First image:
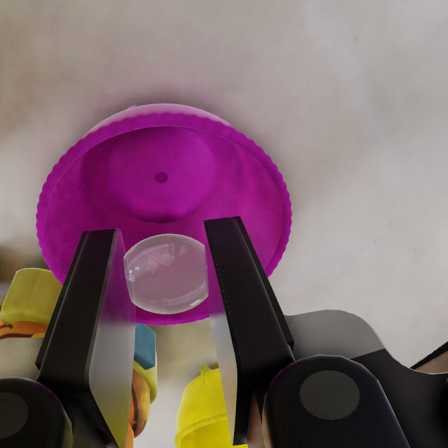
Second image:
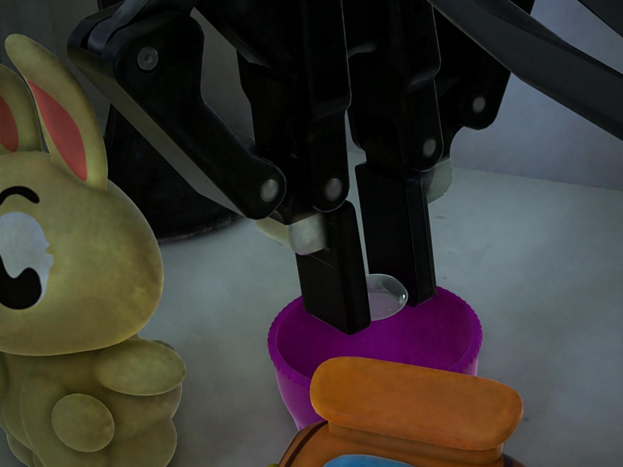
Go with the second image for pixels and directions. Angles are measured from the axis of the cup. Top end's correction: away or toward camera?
toward

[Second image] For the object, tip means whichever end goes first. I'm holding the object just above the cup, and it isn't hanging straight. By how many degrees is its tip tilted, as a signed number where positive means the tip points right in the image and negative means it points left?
3°

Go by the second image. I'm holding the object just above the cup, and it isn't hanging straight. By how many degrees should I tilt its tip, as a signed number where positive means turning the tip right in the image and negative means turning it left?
-3°

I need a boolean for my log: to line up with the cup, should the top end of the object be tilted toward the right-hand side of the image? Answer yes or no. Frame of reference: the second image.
yes
